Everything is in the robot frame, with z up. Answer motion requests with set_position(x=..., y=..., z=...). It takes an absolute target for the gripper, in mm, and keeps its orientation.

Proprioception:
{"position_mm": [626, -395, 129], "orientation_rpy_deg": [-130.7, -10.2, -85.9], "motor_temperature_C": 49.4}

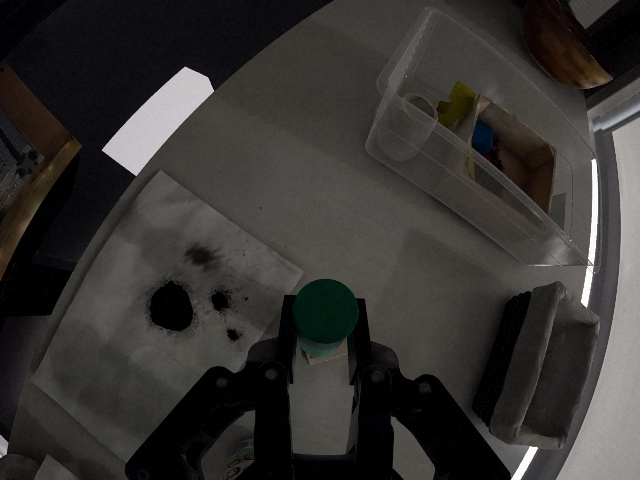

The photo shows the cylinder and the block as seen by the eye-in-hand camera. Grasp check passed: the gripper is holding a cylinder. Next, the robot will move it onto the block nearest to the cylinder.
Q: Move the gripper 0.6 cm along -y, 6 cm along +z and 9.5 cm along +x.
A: set_position(x=721, y=-401, z=189)
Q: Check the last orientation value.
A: [-130.7, -10.2, -85.9]
